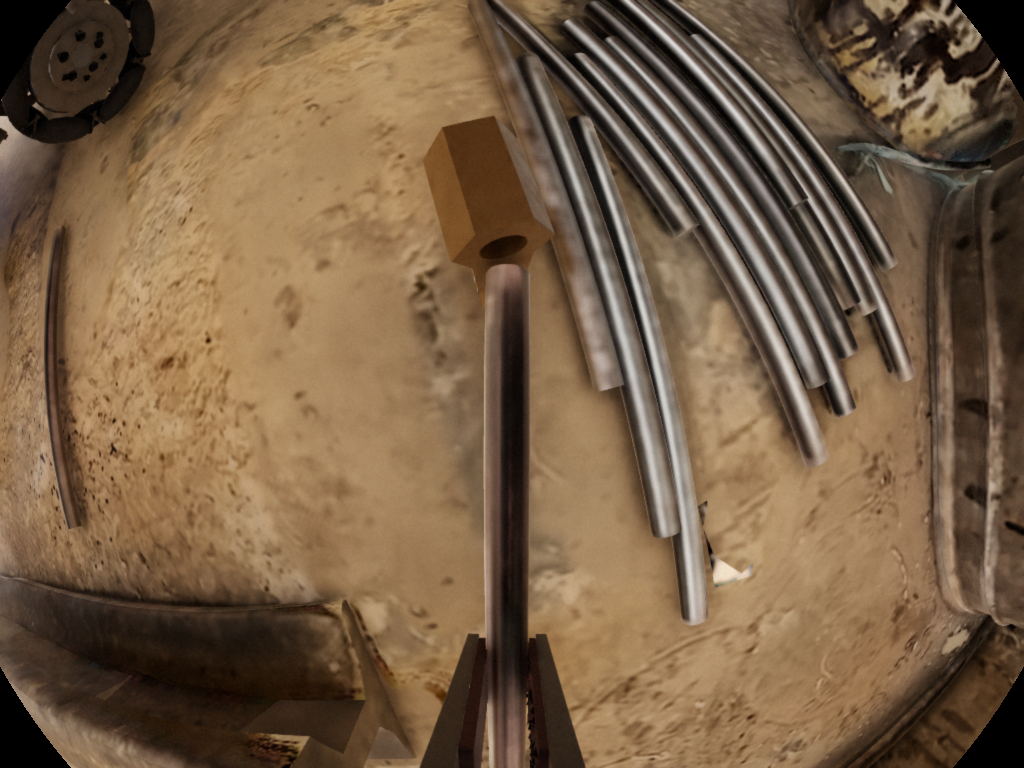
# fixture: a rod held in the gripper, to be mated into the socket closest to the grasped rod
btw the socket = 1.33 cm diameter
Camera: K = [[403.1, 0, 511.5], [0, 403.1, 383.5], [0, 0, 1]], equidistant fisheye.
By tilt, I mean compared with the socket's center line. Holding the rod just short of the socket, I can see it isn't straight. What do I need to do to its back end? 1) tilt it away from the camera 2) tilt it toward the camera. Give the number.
1
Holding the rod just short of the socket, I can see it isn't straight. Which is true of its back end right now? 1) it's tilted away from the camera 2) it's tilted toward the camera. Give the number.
2
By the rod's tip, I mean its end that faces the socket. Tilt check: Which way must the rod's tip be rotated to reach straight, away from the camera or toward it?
The tip must be rotated 3° toward the camera.
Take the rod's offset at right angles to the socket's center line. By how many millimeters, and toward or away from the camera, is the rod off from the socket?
9.1 mm away from the camera.
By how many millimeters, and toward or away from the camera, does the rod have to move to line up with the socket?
9.1 mm toward the camera.
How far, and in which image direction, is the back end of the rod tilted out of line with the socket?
17° to the left
